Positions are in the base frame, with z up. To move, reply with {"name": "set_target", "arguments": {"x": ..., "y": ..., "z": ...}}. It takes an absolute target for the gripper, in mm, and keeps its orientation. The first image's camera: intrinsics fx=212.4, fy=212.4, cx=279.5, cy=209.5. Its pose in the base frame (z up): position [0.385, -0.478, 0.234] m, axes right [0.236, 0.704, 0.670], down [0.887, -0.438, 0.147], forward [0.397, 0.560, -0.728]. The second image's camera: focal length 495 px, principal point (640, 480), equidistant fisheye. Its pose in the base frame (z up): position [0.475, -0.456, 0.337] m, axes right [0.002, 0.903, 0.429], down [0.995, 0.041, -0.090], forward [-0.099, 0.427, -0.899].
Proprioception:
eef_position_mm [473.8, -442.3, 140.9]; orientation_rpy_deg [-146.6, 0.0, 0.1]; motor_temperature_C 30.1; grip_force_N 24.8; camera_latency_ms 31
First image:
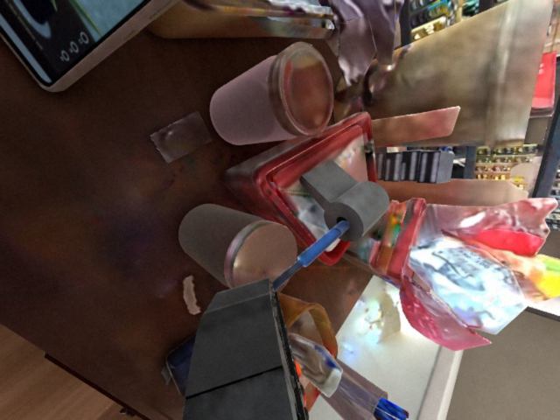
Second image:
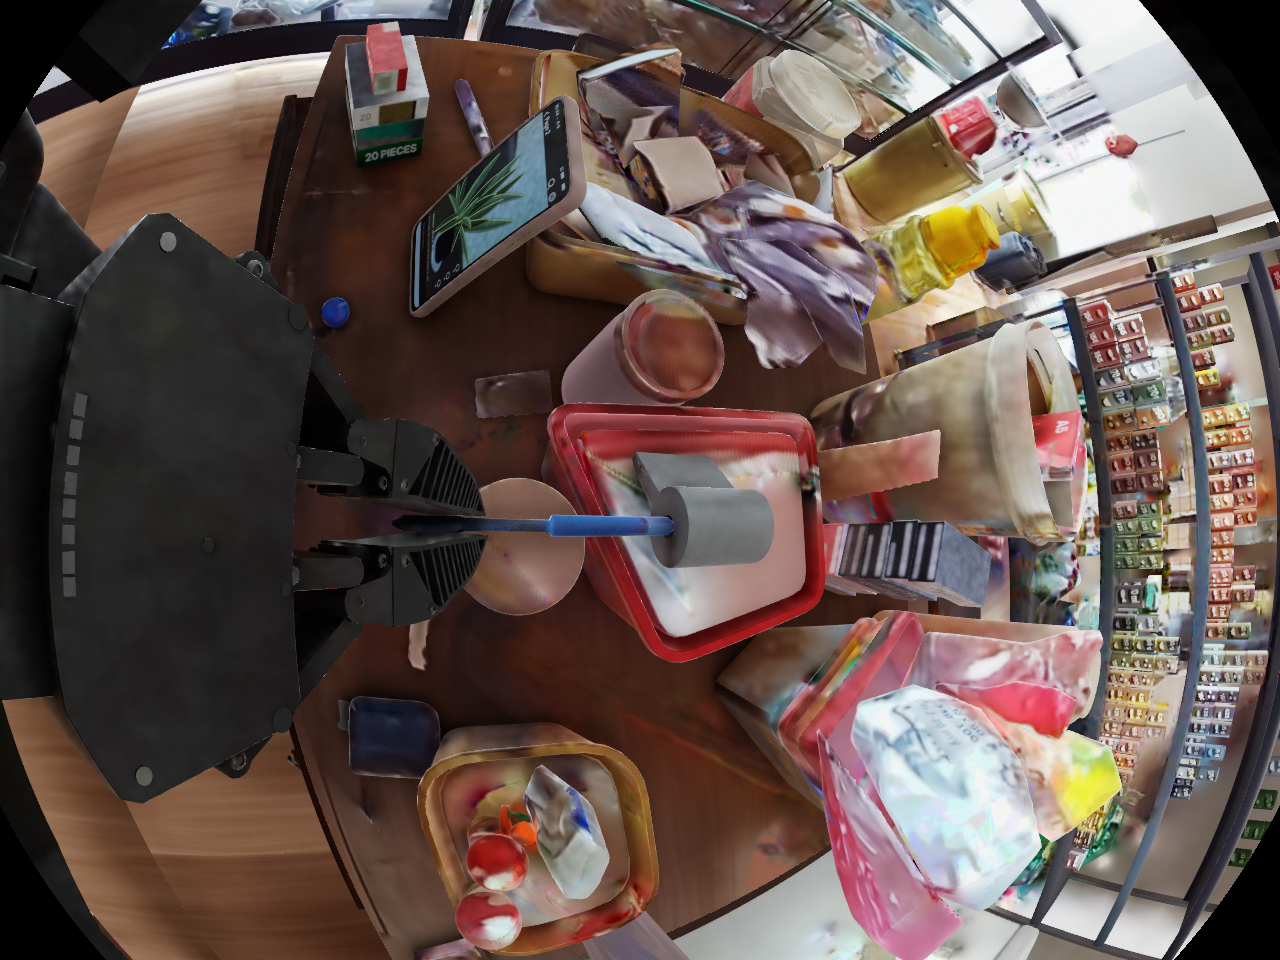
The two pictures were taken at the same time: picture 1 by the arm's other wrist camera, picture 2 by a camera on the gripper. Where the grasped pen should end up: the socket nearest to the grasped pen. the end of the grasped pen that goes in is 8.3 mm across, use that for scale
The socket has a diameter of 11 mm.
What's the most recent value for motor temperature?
30.1 C
